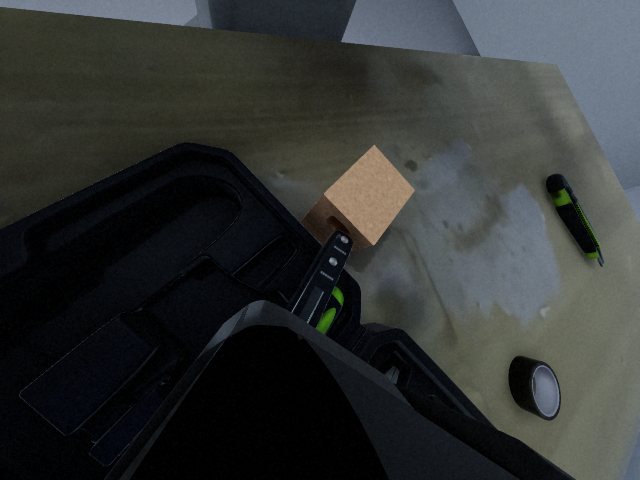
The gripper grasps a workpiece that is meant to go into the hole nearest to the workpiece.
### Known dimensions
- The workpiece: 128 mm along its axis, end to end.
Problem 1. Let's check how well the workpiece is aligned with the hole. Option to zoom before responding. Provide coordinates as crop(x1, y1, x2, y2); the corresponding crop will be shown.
crop(250, 190, 400, 340)
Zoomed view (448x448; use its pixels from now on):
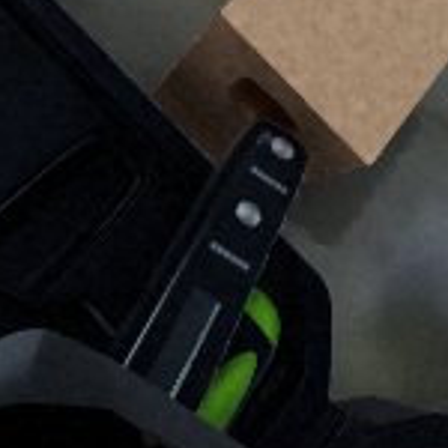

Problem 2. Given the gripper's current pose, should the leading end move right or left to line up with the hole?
Left

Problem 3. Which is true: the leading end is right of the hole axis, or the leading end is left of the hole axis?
Right

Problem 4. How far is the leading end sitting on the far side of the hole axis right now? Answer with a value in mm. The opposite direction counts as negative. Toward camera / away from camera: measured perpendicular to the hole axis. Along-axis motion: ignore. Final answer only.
-3.3

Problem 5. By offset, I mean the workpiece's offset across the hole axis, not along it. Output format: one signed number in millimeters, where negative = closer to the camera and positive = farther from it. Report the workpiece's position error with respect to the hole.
-3.3

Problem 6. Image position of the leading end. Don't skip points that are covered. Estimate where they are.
(280, 133)

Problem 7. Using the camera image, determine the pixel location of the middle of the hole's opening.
(264, 111)

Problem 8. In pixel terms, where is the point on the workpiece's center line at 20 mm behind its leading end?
(236, 217)

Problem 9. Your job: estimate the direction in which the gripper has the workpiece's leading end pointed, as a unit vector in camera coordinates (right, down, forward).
[0.47, -0.81, 0.35]

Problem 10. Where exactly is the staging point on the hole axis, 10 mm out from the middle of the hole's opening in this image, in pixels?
(235, 144)

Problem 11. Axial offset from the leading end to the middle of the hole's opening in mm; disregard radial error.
3.1 mm

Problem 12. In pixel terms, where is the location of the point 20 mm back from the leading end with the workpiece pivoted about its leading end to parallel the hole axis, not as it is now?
(219, 204)

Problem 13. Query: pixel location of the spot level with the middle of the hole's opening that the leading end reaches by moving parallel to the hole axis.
(289, 122)
